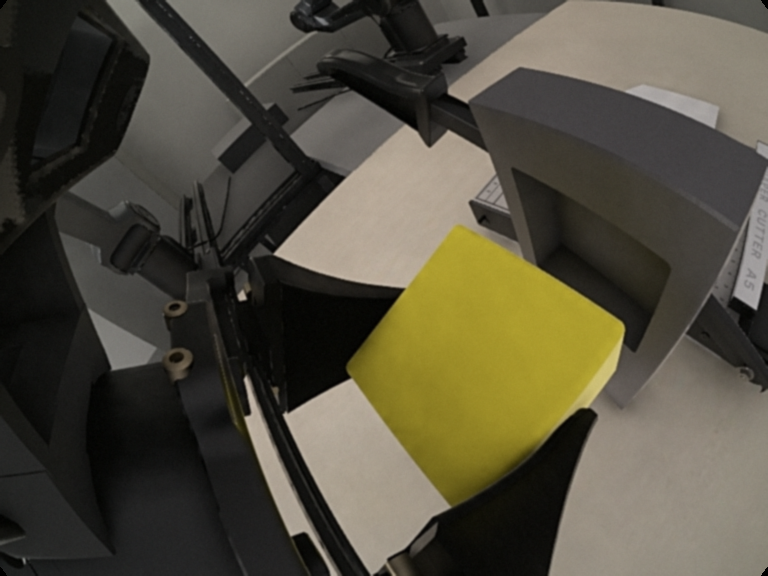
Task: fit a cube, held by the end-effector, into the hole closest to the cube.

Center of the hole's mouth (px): (584, 266)
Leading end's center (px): (551, 301)
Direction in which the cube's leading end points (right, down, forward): [0.61, -0.79, -0.10]
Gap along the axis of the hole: 18.1 mm
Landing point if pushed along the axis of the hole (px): (585, 267)

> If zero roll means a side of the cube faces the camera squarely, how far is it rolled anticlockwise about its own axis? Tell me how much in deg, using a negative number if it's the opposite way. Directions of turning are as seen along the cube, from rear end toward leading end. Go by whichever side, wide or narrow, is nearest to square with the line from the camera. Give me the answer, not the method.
19

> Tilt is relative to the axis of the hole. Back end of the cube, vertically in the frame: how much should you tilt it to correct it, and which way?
11°, up

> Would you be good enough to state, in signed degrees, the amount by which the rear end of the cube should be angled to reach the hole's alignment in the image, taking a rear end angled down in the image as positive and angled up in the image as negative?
-11°

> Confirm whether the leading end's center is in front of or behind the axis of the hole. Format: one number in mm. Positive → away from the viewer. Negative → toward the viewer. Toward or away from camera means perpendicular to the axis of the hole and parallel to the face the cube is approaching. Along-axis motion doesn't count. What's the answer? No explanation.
0.4

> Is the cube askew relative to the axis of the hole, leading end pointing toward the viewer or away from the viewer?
Toward
